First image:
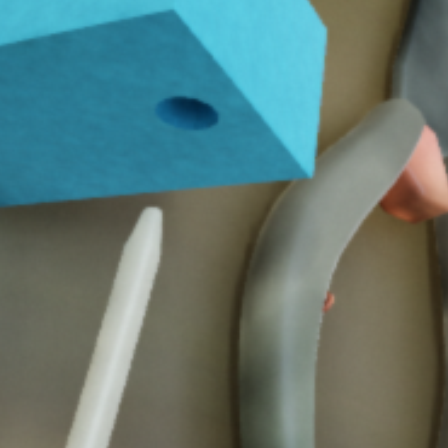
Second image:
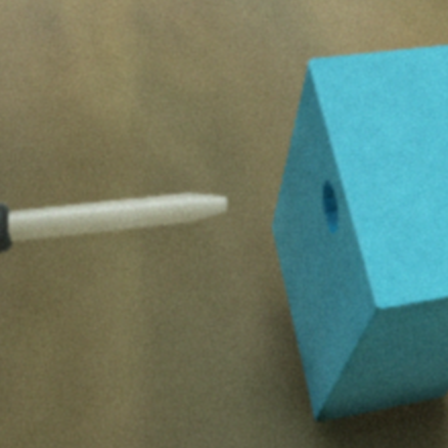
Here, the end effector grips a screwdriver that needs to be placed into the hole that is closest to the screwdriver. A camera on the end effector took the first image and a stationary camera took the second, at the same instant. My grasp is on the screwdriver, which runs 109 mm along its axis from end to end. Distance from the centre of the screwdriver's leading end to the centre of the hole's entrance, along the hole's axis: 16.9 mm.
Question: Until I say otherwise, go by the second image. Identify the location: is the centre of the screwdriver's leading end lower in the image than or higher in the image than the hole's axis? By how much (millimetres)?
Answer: 2.9 mm higher
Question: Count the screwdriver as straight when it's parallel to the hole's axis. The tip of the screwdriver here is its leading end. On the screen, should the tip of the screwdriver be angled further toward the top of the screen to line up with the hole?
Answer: Yes
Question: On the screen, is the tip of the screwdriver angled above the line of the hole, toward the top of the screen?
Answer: No
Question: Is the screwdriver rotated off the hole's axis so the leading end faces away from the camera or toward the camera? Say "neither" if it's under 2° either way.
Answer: toward
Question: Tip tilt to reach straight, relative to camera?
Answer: 5° away from the camera.
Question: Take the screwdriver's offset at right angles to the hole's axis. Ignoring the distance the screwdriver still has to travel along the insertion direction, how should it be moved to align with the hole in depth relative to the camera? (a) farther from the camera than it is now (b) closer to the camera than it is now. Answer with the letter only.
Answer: b
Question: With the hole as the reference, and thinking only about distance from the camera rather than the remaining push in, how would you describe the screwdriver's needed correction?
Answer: Closer to the camera
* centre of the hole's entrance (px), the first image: [186, 113]
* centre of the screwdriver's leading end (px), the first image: [153, 211]
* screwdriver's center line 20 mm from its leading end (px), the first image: [113, 351]
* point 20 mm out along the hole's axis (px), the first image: [164, 243]
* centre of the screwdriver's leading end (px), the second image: [226, 203]
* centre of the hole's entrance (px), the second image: [330, 206]
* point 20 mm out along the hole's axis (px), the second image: [211, 224]
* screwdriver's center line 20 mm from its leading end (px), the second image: [102, 216]
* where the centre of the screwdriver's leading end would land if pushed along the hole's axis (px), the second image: [325, 189]
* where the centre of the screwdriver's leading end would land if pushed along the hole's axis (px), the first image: [173, 101]
